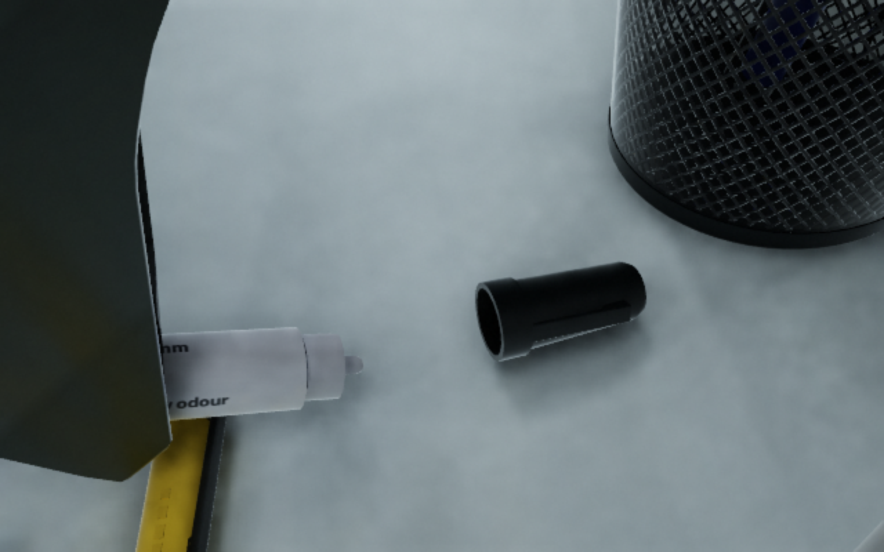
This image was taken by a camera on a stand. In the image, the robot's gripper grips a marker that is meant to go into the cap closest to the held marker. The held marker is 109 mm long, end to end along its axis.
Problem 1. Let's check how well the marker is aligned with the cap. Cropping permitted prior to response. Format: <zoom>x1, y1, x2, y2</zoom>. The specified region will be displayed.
<zoom>80, 102, 530, 552</zoom>
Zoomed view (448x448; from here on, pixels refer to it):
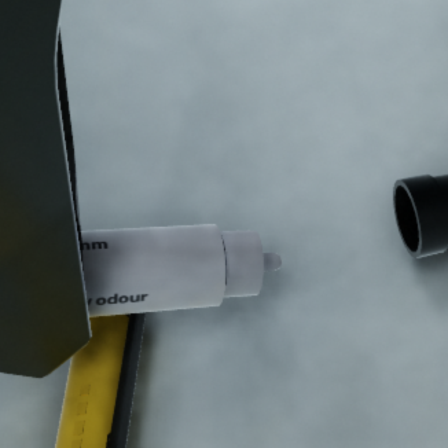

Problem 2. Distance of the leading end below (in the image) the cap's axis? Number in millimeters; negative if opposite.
+2.6

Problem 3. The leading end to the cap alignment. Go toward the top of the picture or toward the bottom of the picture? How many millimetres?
Up, 2.6 mm

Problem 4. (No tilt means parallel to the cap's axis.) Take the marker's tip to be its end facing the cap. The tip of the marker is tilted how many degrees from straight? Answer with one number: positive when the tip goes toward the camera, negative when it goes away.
-11°

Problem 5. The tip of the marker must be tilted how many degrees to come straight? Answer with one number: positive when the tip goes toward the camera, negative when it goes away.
+11°

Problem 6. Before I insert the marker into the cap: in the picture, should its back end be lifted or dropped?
Dropped

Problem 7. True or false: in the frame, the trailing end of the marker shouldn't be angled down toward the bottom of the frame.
False

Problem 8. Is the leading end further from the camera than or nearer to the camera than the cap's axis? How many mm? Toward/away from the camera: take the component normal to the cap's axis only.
Further, 0.6 mm
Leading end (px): [281, 261]
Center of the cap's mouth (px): [406, 218]
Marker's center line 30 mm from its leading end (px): [124, 272]
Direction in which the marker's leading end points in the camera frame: [0.92, -0.02, 0.40]
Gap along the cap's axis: 26.9 mm
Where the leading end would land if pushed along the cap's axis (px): [408, 231]
